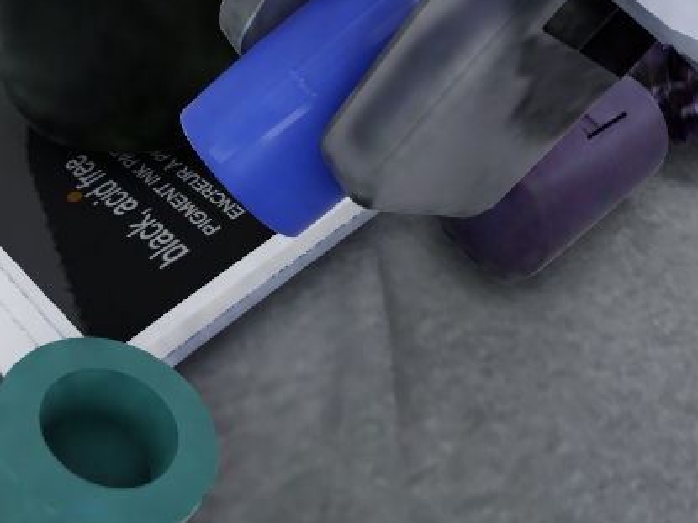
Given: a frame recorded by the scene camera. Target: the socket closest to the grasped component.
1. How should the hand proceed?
Tilt the grasped component's tail end 21 degrees to the left and 13 degrees toward the viewer, pivoting on its leading end. Move the grasped component 8.2 mm toward the viewer. Then slide it straight in.
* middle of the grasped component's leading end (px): x=240, y=173
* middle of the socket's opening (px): x=110, y=424
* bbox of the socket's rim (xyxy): [39, 368, 178, 488]
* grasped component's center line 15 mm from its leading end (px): x=354, y=77
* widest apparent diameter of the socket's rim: 145 px
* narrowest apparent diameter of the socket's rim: 113 px
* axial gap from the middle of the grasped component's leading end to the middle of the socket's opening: 34.3 mm
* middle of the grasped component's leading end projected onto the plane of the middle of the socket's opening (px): x=134, y=382
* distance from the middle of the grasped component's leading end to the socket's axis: 8.3 mm
